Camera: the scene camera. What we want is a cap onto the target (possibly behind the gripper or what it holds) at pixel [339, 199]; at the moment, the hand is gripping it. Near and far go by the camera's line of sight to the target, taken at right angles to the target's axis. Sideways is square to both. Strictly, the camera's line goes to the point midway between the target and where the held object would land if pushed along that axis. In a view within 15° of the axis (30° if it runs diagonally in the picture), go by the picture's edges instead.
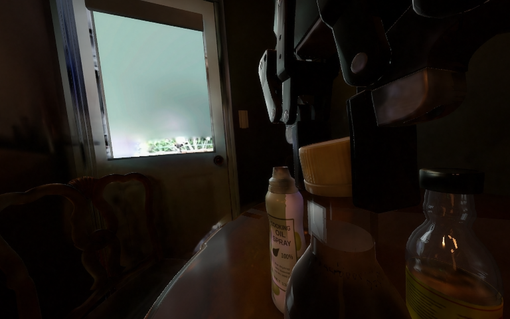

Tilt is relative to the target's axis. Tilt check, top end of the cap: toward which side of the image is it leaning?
Left
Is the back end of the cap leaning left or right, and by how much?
Left, 7.8°
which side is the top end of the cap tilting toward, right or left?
left
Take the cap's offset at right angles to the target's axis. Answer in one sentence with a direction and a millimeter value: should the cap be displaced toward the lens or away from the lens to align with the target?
It should be displaced 2.4 mm toward the lens.
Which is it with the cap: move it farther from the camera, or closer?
Move it closer to the camera, 2.4 mm.
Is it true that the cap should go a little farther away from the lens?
No
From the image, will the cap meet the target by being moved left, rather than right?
Yes
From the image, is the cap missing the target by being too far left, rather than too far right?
No
